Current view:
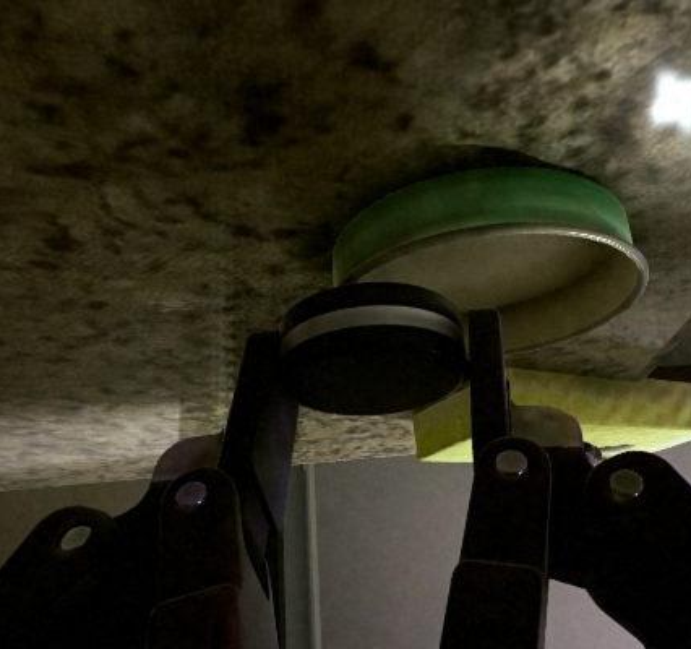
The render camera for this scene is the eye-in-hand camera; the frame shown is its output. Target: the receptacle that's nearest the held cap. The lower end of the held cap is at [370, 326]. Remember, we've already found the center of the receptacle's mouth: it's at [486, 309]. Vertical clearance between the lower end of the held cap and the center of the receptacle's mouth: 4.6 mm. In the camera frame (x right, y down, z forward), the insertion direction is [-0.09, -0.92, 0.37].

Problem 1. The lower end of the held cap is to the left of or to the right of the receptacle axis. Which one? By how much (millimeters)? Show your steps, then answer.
Leading end at [370, 326], receptacle at [486, 309]
Gap along the axis ≈ 4.6 mm
Pushed straight in, it lands at [369, 307]
Its miss has a component of 115.8 px to the left
Scale that way ≈ 4.37 px/mm
Offset = 115.8 / 4.37 = 26.5 mm
Answer: left, 26.5 mm

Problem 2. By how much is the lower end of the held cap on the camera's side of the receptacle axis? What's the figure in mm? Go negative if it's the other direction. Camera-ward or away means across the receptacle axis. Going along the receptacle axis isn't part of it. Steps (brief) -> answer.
Leading end at [370, 326], receptacle at [486, 309]
Gap along the axis ≈ 4.6 mm
Pushed straight in, it lands at [369, 307]
Its miss has a component of 14.3 px nearer to the camera
Scale that way ≈ 1.71 px/mm
Offset = 14.3 / 1.71 = 8.4 mm
Answer: 8.4

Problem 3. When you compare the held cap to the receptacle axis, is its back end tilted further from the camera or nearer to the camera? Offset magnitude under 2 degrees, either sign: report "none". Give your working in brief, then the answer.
If it were straight, the held cap would be seen about 68° from end-on
It's seen about 63° from end-on
Its back end leans 68 - 63 = 5° nearer to the camera, so its leading end points further from the camera
Answer: nearer

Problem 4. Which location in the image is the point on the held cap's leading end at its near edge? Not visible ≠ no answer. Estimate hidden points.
[358, 281]

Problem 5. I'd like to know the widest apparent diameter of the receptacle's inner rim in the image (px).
306 px

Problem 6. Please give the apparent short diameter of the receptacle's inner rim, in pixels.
118 px

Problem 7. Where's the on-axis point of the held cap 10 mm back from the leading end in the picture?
[373, 367]

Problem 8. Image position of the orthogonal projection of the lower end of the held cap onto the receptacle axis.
[488, 327]
